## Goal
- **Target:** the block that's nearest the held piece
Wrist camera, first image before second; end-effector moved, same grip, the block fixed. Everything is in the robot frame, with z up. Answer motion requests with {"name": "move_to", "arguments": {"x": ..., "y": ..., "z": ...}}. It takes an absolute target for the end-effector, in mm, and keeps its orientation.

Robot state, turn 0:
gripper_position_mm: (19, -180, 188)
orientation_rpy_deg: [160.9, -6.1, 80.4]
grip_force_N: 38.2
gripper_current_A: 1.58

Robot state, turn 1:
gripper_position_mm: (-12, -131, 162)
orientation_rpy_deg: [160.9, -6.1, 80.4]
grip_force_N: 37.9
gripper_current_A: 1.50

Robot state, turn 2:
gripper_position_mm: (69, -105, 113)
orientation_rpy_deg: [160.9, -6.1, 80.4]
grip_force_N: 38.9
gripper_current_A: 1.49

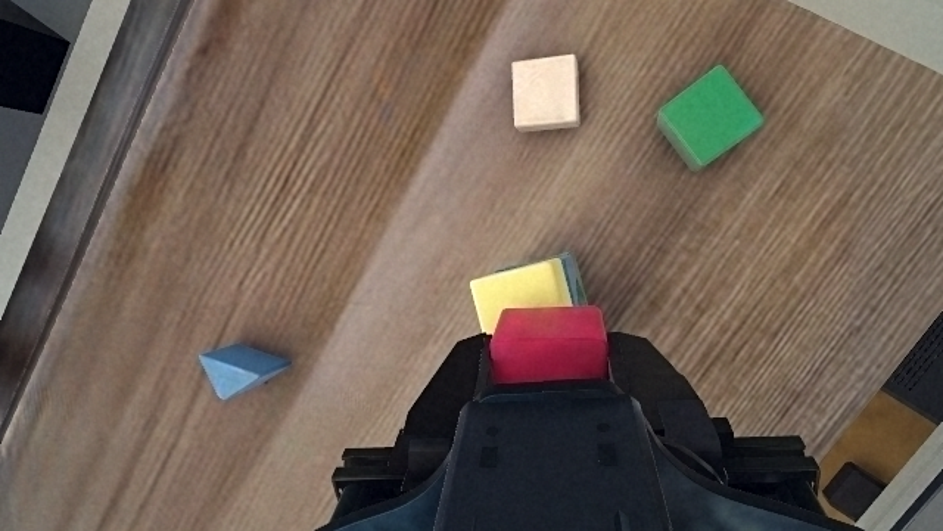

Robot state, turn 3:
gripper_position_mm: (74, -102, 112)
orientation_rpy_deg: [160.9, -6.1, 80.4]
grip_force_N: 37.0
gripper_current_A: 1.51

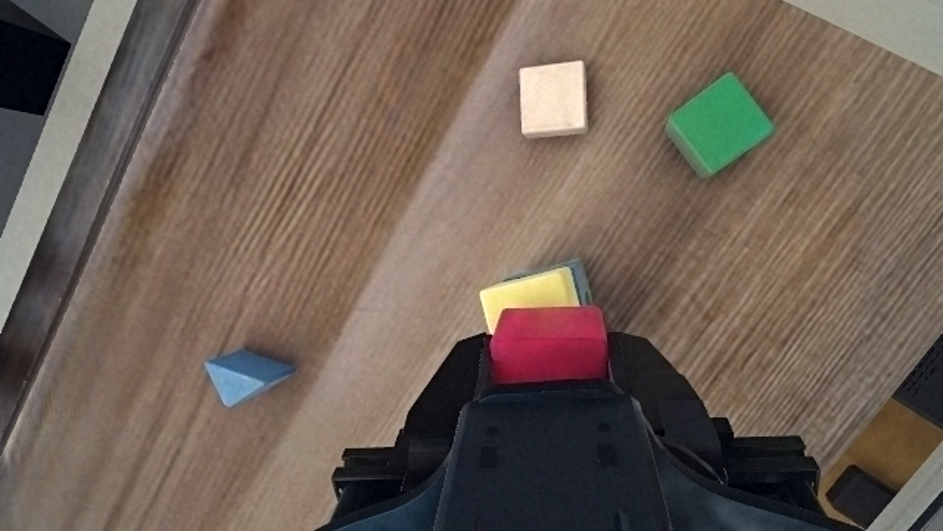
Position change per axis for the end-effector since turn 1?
(86, 29, -50)
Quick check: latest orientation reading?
[160.9, -6.1, 80.4]
